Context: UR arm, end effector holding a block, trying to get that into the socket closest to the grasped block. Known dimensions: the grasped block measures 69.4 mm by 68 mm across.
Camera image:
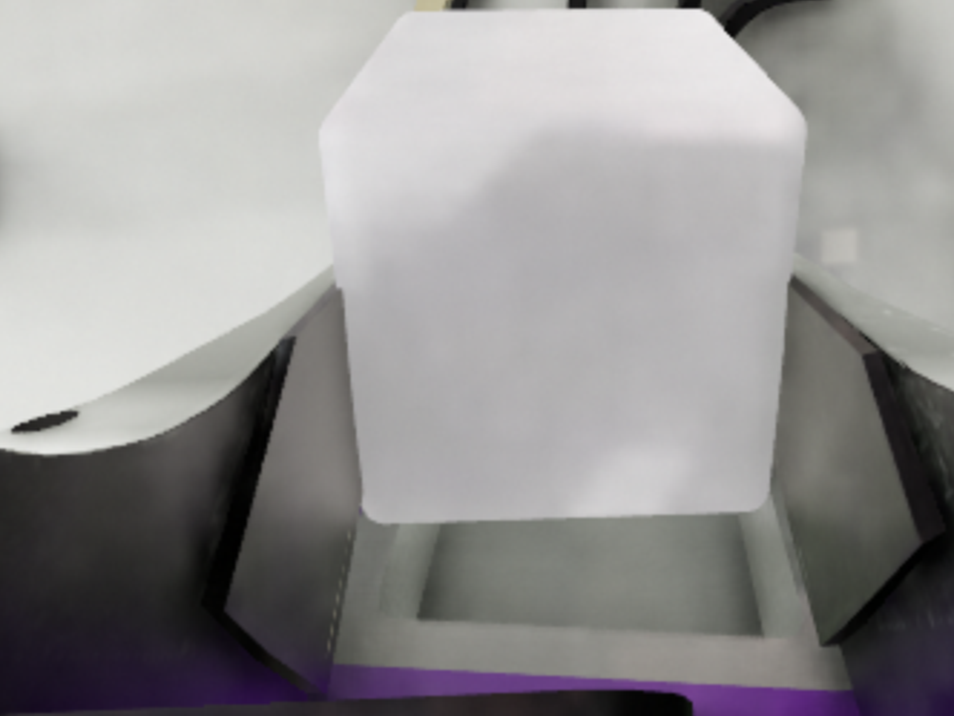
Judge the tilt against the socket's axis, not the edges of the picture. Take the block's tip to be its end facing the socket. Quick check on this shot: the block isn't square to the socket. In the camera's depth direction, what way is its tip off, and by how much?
Away from the camera, 3.3°

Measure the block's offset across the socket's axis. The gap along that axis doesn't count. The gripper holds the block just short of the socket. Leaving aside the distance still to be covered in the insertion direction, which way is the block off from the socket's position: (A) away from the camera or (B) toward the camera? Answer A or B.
A

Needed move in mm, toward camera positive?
5.7 mm

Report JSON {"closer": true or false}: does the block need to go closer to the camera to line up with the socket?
{"closer": true}

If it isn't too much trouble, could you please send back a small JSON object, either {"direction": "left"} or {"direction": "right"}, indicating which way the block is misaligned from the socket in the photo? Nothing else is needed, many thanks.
{"direction": "left"}

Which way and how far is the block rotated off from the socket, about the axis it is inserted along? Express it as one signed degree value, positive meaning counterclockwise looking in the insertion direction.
+5.0°
